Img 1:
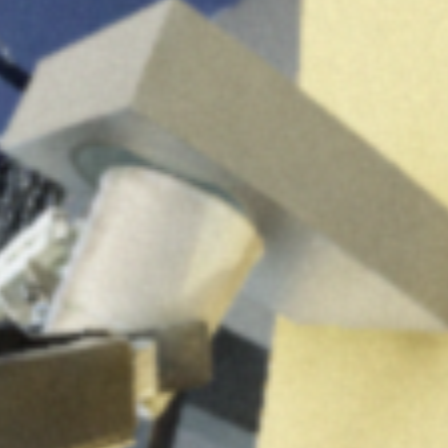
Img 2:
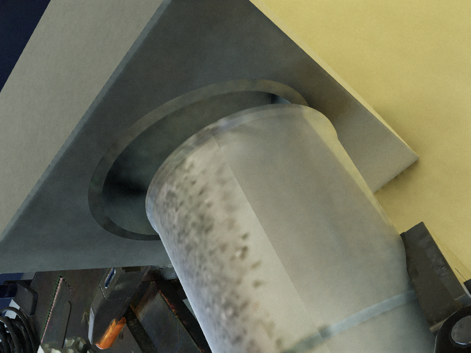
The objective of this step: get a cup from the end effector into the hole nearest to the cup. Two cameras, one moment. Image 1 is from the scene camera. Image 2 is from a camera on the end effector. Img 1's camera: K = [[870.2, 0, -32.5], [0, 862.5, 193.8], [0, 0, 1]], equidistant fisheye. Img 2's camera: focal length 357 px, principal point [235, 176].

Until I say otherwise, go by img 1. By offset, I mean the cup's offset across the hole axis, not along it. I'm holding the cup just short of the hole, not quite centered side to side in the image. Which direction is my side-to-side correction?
Leftward.

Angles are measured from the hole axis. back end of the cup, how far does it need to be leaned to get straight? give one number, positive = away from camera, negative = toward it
+3°

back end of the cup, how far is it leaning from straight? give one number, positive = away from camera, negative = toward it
-3°

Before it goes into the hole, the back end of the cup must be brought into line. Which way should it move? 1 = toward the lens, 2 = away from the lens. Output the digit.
2

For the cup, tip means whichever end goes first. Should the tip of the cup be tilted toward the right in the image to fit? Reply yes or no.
no

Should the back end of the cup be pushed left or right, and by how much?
Right, 5°

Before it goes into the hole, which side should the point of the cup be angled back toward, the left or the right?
It should be angled back toward the left.
